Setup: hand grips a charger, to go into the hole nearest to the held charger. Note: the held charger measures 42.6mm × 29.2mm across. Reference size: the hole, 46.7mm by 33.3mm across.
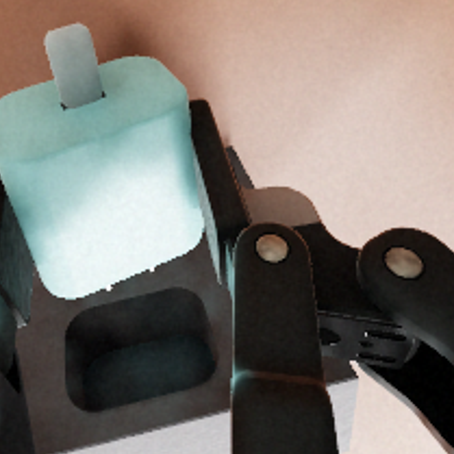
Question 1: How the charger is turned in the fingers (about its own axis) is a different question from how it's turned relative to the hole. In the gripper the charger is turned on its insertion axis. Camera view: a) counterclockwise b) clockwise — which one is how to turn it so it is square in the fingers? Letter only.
b
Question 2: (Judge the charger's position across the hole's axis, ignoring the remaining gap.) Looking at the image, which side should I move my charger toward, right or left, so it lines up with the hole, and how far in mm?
Left, 3 mm
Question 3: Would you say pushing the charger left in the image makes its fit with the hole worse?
No
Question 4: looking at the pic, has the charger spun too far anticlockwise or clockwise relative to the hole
anticlockwise
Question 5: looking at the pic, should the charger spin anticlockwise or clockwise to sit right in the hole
clockwise
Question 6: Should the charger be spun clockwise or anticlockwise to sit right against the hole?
clockwise
